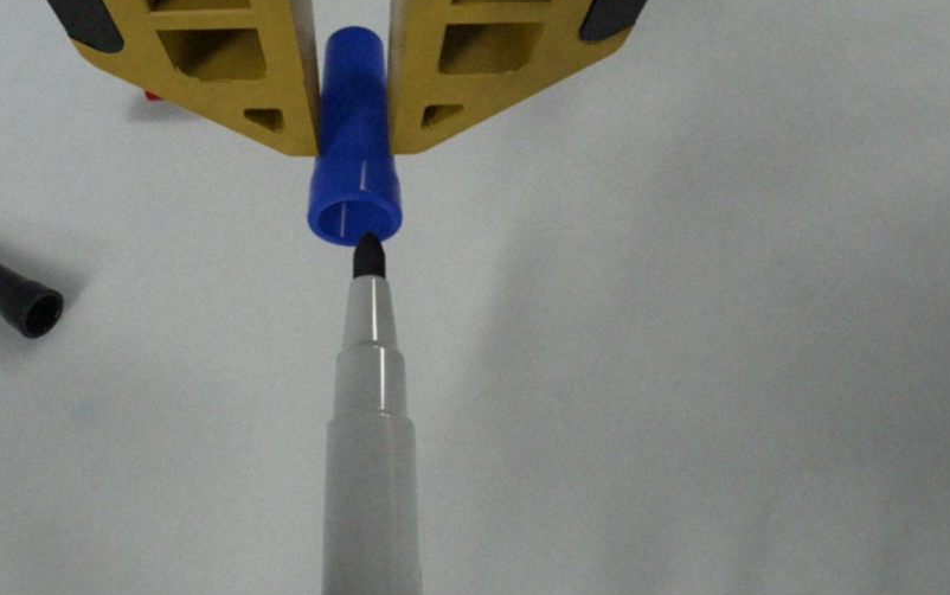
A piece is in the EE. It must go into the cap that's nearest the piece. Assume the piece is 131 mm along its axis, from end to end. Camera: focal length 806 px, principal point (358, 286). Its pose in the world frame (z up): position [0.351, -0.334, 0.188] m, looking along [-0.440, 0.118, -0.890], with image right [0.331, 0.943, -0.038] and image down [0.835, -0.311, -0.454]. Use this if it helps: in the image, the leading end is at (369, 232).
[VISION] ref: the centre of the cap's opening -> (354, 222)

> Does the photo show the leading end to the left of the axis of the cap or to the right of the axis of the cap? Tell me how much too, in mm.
2.0 mm right

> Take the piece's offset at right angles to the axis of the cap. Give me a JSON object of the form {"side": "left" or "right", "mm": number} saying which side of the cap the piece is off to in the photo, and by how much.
{"side": "right", "mm": 2.0}
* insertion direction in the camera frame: [-0.01, -0.87, 0.49]
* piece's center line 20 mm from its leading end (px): (369, 360)

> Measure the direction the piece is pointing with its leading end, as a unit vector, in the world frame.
[-0.94, 0.33, -0.04]
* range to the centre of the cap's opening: 11.7 cm
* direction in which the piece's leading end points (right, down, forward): [0.00, -0.87, 0.49]
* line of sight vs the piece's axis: 57°

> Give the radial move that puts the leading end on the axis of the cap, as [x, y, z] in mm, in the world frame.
[-0.6, -1.9, -0.2]

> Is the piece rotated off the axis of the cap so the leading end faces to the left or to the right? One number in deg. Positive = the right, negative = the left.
0
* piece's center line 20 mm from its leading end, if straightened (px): (370, 360)
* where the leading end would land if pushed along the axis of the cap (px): (368, 221)
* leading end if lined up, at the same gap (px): (355, 233)

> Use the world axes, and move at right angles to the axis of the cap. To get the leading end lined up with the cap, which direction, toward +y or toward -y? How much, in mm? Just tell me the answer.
1.9 mm -y

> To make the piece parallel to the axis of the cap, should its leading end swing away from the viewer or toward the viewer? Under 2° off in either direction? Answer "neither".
neither
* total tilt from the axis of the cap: 0°
